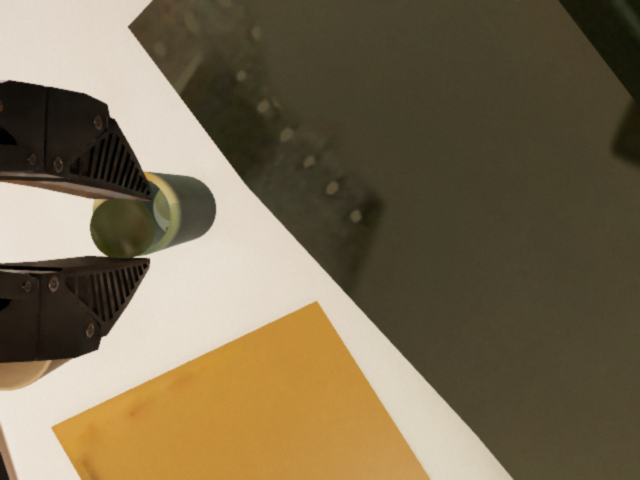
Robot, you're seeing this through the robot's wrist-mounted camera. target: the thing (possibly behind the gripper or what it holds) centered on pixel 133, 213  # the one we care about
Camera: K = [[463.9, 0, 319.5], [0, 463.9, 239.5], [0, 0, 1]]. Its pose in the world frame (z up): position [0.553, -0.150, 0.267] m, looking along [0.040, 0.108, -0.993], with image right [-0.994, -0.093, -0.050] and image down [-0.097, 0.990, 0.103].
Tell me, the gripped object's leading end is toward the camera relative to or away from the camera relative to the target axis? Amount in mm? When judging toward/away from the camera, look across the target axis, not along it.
Away, 2 mm
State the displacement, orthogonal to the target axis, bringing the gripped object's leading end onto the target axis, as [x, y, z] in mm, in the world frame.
[-0.8, -6.0, 0.0]
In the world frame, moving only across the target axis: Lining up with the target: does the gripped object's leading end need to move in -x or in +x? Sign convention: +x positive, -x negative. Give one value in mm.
-1
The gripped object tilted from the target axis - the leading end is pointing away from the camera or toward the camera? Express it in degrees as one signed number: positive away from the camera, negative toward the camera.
-3.0
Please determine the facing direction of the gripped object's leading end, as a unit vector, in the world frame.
[-0.05, -0.02, -1.00]
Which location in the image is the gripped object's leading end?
(126, 227)
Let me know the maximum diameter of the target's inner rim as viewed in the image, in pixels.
76 px
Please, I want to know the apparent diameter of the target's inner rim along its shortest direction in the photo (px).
71 px
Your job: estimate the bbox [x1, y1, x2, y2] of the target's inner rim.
[97, 176, 170, 250]
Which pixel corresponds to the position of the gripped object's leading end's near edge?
(155, 224)
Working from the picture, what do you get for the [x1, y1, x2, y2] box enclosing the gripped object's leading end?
[98, 198, 155, 257]
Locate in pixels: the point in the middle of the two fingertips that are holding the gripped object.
(119, 228)
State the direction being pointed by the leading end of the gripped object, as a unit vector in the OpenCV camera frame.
[0.10, -0.11, 0.99]
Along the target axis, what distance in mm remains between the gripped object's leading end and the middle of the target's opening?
4 mm
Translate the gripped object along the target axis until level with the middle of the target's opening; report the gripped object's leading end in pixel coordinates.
(131, 227)
